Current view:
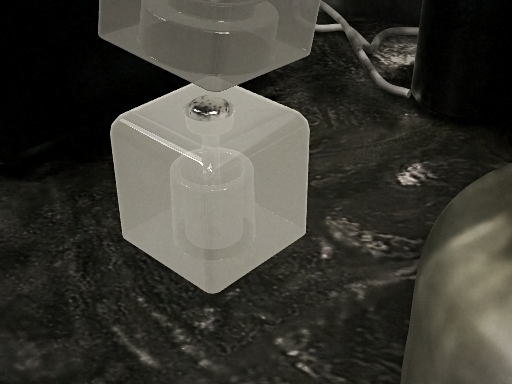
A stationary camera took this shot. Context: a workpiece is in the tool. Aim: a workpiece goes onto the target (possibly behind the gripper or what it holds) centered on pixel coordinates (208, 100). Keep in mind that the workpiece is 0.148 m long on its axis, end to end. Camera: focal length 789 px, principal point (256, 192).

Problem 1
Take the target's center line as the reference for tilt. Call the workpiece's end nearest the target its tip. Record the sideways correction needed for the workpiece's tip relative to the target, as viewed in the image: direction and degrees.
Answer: Right, 8.5°

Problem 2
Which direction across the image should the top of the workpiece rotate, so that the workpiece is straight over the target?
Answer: Left

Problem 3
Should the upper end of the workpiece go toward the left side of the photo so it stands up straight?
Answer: Yes
